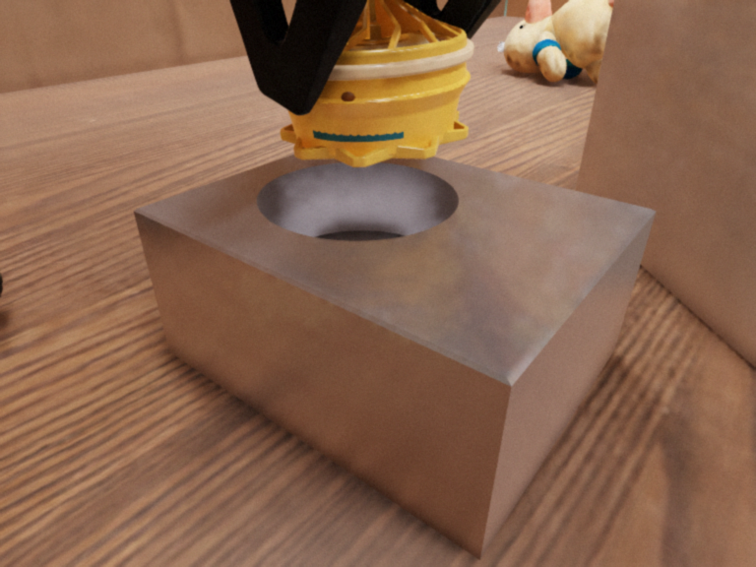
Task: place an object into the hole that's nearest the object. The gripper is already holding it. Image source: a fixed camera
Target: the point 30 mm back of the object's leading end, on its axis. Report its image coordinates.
[366, 12]
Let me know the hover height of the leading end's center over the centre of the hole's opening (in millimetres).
12.3 mm
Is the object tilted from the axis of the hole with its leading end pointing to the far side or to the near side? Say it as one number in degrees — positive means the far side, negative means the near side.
1
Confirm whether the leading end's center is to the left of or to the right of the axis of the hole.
right
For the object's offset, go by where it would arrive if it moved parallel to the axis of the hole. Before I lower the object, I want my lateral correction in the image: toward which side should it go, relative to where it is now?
The left.
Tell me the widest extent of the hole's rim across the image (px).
202 px
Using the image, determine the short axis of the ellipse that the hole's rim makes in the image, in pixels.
78 px
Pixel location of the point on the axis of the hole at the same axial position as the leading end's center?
[357, 149]
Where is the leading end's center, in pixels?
[374, 134]
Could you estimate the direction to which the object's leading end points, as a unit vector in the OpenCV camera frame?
[0.06, 0.84, 0.54]
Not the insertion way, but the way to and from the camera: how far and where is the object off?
13.3 mm too far from the camera
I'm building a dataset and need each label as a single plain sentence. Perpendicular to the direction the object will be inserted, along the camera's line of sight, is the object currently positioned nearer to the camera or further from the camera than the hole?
It is positioned further from the camera.
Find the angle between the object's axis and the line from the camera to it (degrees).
73 deg
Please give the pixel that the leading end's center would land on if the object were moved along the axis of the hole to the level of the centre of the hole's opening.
[374, 177]
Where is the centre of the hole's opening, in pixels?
[358, 194]
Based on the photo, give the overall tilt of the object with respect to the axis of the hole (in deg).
4 deg
